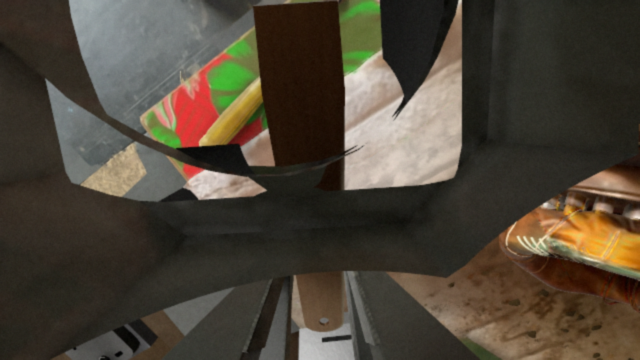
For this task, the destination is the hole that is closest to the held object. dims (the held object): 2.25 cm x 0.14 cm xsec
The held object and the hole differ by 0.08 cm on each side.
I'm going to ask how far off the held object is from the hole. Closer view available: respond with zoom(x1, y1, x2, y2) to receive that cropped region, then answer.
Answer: zoom(250, 230, 380, 360)
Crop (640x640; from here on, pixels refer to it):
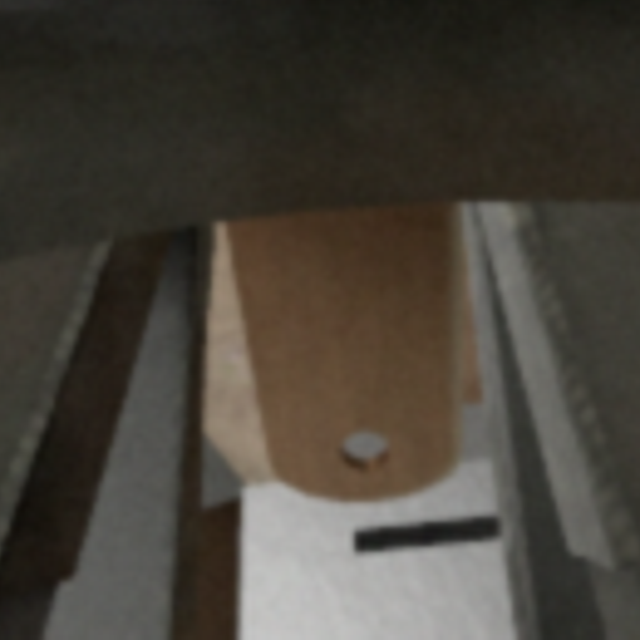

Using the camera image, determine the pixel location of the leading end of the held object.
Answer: (369, 496)

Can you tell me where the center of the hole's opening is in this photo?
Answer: (437, 533)

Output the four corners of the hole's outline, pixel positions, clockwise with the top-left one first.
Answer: (354, 530), (520, 512), (522, 536), (354, 553)

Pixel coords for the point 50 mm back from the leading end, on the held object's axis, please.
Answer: (349, 269)

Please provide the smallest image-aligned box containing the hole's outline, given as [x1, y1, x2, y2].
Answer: [354, 512, 522, 553]

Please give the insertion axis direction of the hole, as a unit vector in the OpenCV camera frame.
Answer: [0.23, 0.69, 0.69]

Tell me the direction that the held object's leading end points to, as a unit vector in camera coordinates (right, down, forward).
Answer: [0.05, 0.79, 0.62]

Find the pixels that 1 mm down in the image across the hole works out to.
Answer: 7.9

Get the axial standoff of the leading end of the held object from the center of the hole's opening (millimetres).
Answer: 36 mm

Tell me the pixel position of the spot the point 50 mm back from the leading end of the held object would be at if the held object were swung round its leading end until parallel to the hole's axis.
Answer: (254, 335)

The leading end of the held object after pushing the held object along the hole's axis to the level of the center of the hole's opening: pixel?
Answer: (425, 574)

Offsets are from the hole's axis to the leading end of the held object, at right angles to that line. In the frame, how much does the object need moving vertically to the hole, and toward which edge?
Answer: 5 mm, toward the top edge

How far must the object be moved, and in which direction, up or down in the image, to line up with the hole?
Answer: 5 mm up

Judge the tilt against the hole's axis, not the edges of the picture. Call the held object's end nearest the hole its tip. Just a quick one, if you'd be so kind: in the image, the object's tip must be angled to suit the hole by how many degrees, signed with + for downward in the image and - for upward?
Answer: -7°

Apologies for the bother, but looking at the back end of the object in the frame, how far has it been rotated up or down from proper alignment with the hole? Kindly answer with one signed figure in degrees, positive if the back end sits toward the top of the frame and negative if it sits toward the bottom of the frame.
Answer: +7°
